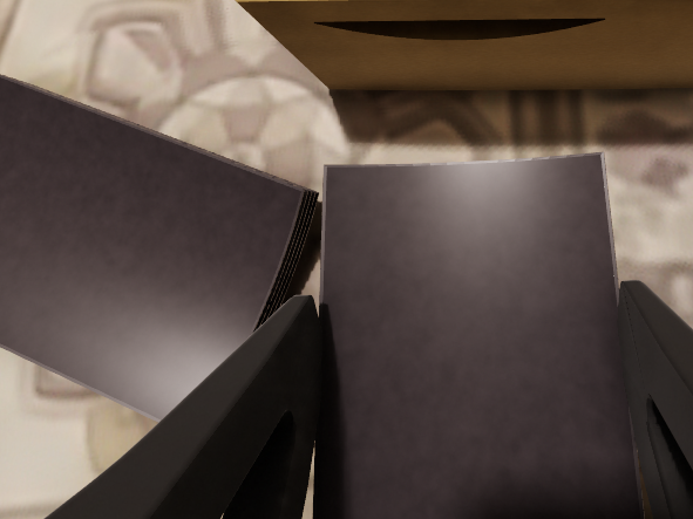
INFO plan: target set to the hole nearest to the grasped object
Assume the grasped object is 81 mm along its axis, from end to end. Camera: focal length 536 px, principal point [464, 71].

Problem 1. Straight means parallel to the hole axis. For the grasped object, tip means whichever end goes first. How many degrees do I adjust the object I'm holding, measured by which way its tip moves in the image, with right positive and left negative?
3°
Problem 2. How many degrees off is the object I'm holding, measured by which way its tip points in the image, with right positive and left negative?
-3°
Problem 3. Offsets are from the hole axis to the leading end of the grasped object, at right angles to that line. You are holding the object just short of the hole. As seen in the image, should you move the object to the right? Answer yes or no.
No
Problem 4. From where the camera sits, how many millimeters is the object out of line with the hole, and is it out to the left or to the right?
1 mm, to the right
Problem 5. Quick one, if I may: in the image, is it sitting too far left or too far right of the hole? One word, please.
right
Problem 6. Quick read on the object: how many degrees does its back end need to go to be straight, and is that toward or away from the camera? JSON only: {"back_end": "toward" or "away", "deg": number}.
{"back_end": "toward", "deg": 2}
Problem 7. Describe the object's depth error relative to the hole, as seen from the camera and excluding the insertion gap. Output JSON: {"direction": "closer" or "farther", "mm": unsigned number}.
{"direction": "farther", "mm": 2}
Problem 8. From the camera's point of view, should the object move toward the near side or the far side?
Toward the near side.
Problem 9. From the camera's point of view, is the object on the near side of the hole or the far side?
The far side.
